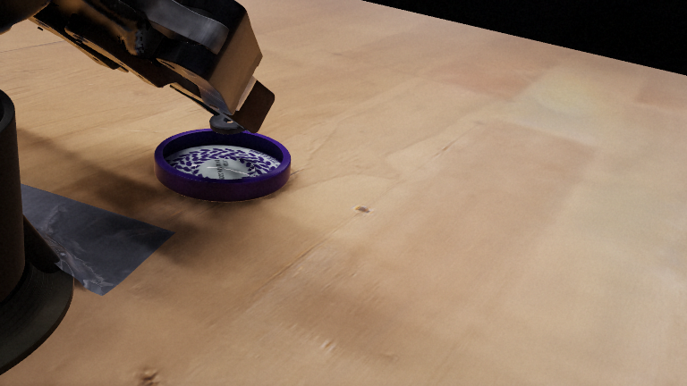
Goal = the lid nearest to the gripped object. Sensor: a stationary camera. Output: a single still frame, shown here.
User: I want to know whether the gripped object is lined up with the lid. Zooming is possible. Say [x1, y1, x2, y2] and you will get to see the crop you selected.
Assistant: [70, 10, 300, 240]
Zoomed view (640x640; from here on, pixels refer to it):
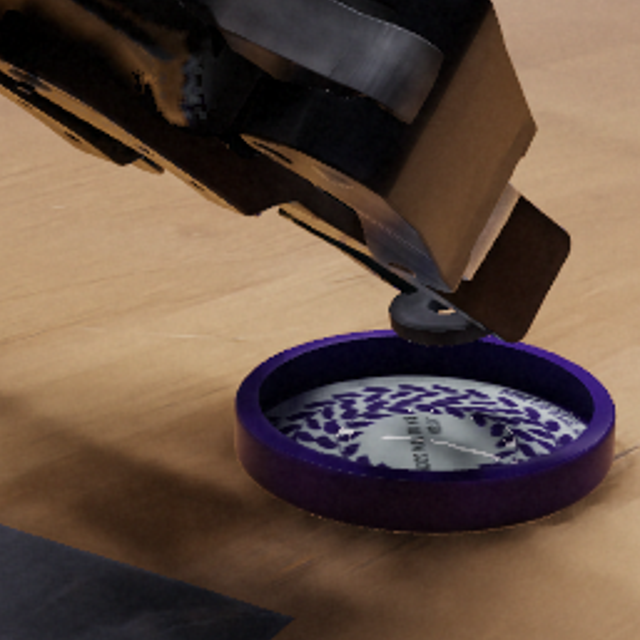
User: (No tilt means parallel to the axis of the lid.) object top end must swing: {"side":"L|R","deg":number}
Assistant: {"side":"R","deg":8}
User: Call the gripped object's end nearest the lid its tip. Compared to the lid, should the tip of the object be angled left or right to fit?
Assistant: Left.
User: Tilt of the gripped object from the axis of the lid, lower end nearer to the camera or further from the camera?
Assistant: Further
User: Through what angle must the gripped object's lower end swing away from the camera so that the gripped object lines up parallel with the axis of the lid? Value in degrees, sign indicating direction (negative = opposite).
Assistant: -5
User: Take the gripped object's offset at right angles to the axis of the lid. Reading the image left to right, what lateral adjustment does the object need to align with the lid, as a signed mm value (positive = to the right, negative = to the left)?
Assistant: -3.0 mm
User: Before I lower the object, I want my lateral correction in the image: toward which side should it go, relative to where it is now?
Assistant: The left.
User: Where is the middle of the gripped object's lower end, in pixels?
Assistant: x=449, y=318
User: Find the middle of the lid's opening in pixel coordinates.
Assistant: x=429, y=399
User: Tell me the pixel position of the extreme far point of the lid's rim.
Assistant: x=432, y=335
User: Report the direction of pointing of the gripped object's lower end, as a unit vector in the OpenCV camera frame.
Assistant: [0.01, 0.83, 0.55]
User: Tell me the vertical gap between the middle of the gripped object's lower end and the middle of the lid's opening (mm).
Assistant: 14.0
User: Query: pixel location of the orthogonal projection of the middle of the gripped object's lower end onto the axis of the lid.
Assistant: x=431, y=325
